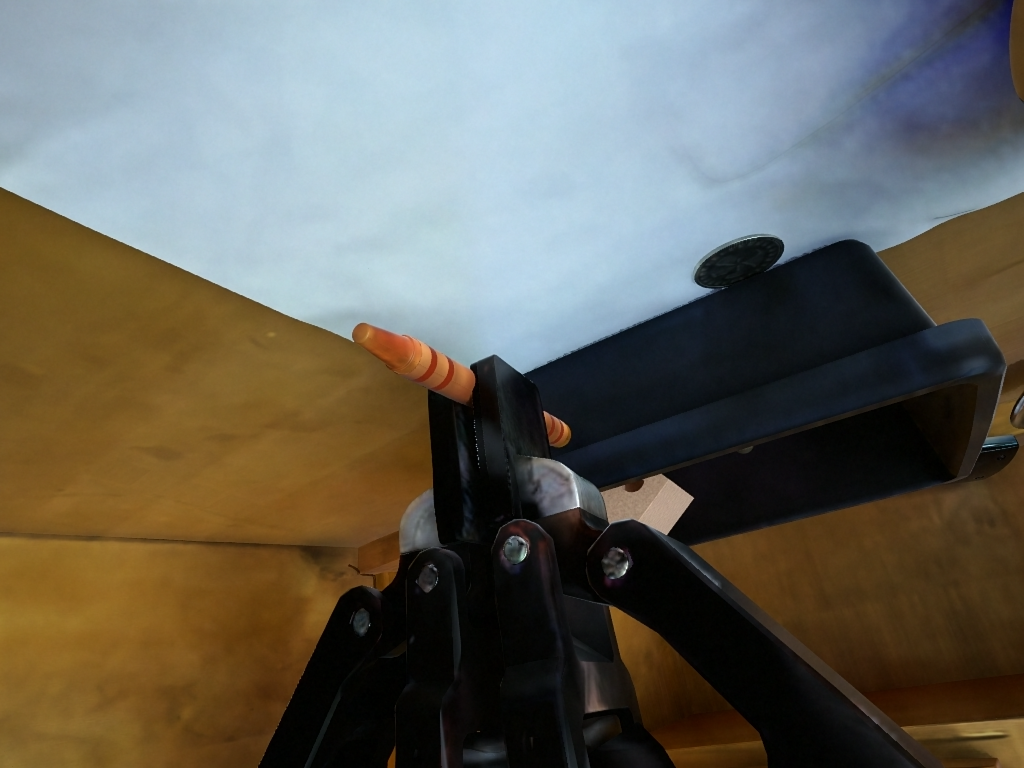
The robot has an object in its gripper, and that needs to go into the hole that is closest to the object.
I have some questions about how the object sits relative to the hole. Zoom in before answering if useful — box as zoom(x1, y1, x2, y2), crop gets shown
zoom(500, 360, 670, 530)
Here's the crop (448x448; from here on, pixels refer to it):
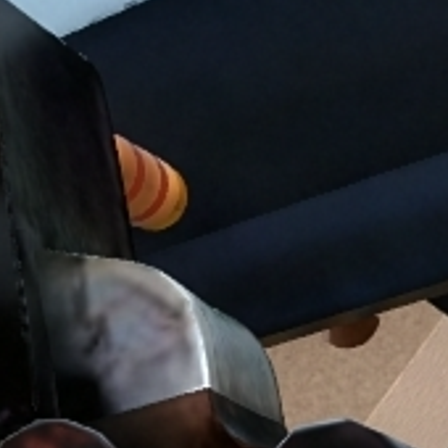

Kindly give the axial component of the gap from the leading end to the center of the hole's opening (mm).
75

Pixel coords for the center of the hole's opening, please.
[346, 314]

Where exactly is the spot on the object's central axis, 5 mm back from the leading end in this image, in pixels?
[138, 188]

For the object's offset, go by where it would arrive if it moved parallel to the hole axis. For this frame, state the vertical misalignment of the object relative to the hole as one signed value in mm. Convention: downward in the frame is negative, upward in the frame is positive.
-1 mm

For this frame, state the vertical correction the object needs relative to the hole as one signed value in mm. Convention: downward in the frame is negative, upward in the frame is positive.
+1 mm

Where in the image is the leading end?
[157, 198]

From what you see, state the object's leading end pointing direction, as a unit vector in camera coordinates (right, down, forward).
[0.47, 0.28, 0.83]

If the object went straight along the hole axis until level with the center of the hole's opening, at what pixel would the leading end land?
[355, 321]

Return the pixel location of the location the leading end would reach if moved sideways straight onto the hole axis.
[145, 189]
